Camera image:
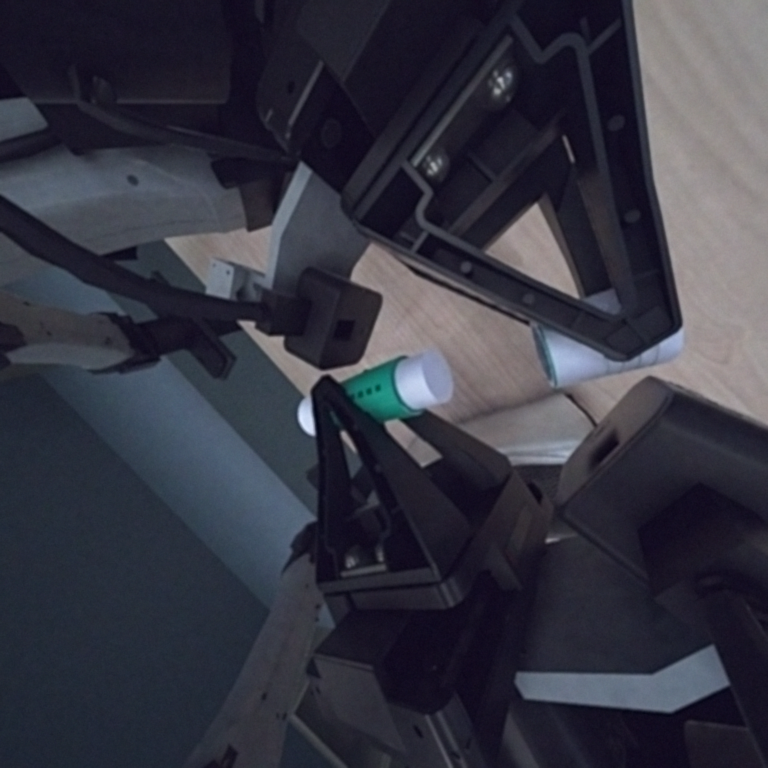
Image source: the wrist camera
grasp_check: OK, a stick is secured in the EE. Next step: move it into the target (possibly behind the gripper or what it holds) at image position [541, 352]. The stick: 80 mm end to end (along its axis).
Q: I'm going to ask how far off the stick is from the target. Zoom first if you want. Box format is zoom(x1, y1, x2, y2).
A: zoom(290, 160, 630, 500)
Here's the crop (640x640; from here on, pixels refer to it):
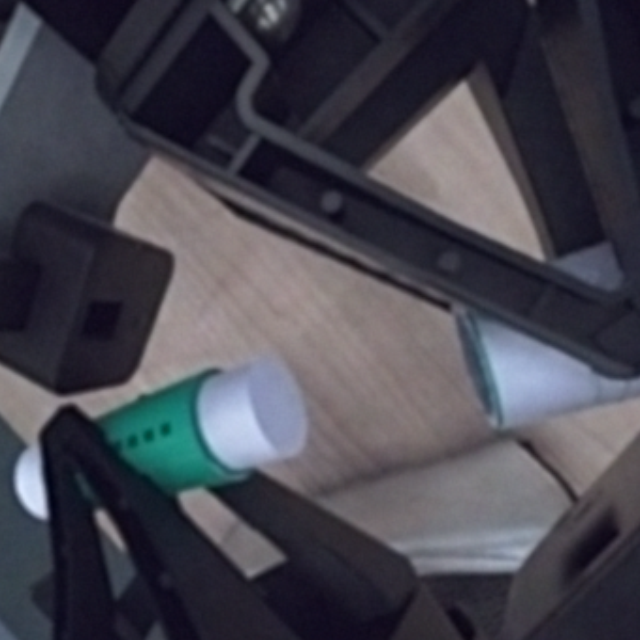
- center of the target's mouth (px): (473, 363)
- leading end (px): (279, 405)
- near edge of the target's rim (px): (482, 361)
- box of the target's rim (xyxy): [454, 306, 494, 420]
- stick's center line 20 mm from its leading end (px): (201, 431)
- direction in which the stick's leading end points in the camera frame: [0.72, -0.26, -0.65]
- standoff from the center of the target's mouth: 33.2 mm
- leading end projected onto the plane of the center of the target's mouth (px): (475, 346)
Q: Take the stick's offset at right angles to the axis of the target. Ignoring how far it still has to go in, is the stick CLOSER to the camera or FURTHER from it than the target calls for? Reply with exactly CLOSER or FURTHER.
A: CLOSER
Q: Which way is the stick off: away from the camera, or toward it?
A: toward
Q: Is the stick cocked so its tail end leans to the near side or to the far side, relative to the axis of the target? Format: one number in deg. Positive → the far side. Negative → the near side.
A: 15
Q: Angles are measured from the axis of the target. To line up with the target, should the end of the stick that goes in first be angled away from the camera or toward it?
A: away
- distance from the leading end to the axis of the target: 9.9 mm
